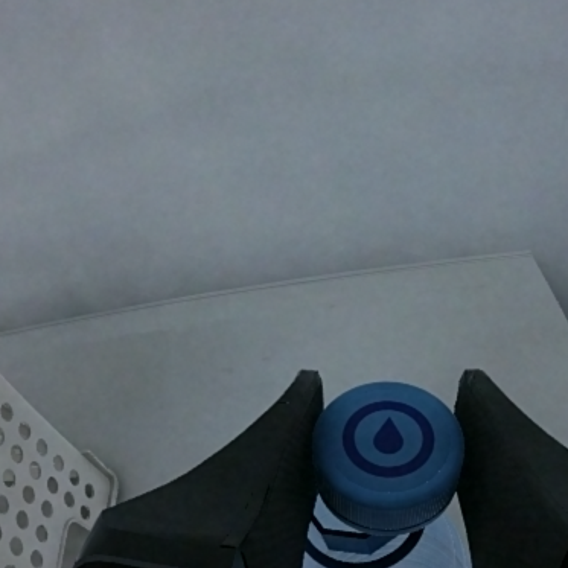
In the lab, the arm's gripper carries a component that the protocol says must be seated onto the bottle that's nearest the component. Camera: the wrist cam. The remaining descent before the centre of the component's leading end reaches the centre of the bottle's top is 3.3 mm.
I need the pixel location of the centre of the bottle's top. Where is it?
[352, 487]
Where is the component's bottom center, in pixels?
[386, 470]
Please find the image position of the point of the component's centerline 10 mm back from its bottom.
[388, 446]
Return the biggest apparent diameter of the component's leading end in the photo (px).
143
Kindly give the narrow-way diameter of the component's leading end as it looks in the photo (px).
123
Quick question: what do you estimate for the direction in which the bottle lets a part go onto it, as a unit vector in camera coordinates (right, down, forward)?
[0.07, 0.70, 0.71]
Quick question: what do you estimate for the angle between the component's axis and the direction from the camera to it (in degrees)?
30
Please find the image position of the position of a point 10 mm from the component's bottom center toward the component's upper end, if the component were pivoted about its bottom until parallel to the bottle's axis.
[382, 446]
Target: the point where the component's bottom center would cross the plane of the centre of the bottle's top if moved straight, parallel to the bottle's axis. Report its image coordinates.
[387, 478]
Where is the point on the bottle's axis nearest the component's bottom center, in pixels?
[350, 480]
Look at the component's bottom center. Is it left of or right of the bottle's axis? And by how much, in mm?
8 mm right
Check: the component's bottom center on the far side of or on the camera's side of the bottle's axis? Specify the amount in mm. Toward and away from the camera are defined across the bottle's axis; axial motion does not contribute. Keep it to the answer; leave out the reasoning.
1 mm to the far side
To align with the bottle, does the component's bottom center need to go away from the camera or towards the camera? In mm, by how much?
1 mm towards
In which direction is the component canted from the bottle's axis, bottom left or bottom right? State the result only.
left
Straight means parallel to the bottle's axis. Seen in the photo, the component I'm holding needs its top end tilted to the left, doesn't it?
Yes
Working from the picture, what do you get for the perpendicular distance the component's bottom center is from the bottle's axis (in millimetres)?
8
